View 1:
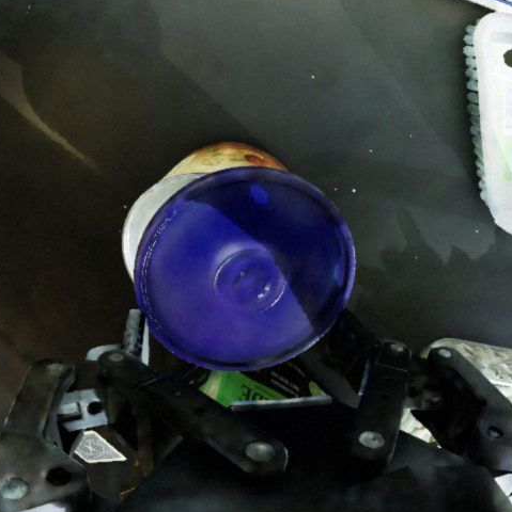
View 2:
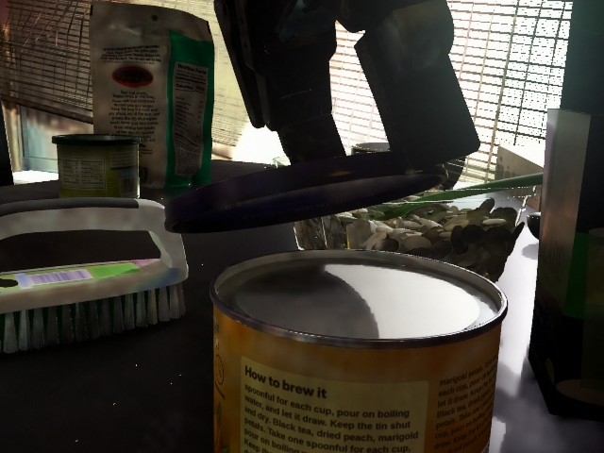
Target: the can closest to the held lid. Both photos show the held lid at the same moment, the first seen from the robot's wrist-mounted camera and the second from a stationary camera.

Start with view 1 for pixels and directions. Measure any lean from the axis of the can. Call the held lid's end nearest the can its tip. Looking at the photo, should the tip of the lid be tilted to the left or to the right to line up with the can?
To the right.

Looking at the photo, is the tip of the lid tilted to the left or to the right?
To the left.

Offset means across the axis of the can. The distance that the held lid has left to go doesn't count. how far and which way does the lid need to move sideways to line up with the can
18 mm left

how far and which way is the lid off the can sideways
18 mm right

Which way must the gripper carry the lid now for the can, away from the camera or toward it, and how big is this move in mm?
Away from the camera, 14 mm.

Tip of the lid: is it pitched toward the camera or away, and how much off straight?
Away, 12°

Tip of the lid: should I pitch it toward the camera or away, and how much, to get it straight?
Toward, 12°

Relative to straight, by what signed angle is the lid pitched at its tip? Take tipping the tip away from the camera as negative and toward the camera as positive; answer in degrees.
-12°
